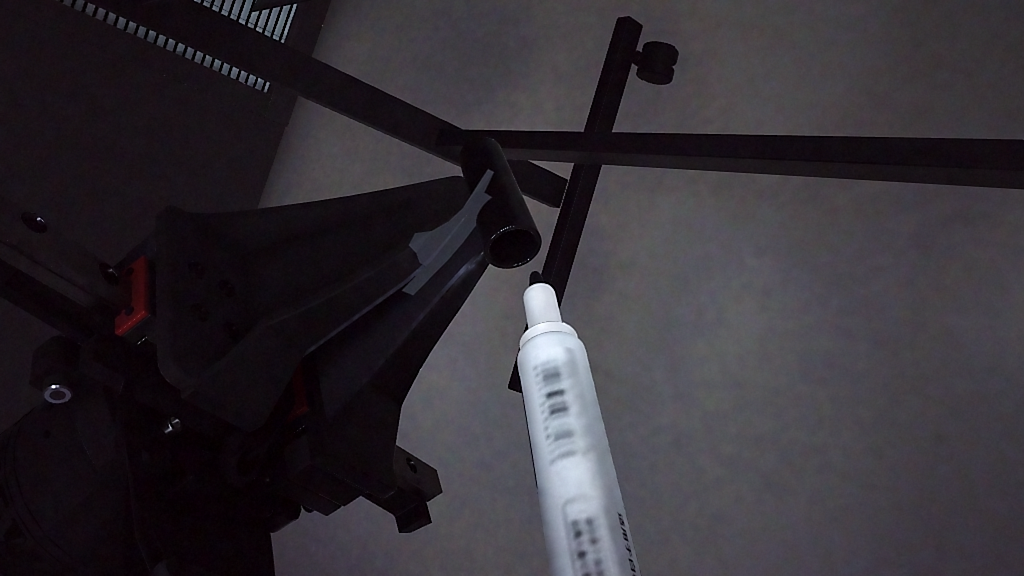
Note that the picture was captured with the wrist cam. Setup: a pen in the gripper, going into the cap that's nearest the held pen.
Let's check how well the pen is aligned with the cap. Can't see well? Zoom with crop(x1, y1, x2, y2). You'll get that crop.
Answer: crop(440, 170, 640, 370)
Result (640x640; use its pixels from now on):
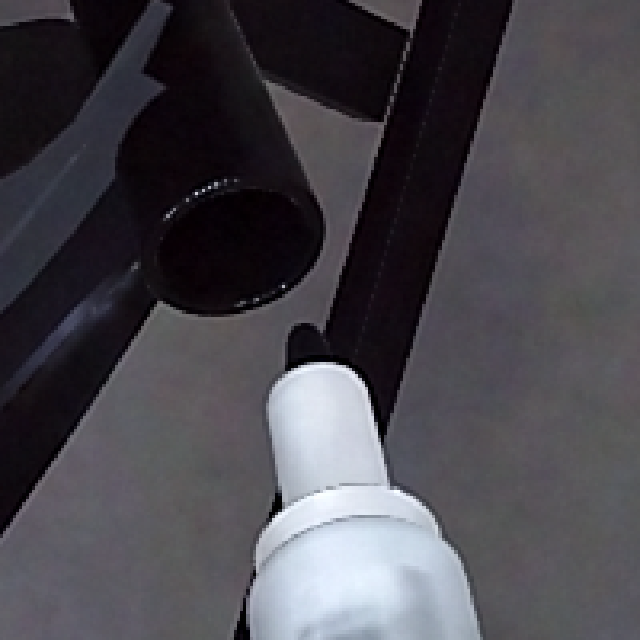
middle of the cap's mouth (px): (234, 250)
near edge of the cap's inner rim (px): (214, 198)
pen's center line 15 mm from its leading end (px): (331, 470)
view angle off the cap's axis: 46°
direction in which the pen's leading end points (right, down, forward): [-0.12, -0.68, 0.73]
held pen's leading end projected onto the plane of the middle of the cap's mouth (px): (277, 261)

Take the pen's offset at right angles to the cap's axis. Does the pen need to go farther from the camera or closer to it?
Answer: Closer to the camera, by 2.8 mm.

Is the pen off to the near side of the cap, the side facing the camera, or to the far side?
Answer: far

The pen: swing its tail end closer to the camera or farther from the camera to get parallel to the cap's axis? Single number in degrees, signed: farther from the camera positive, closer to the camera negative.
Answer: 6

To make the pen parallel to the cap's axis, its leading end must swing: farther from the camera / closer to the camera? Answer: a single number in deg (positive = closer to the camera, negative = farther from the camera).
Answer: 6

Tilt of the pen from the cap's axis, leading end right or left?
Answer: right

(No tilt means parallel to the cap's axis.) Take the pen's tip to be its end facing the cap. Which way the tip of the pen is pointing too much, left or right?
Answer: It points too much to the right.
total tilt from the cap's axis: 9°
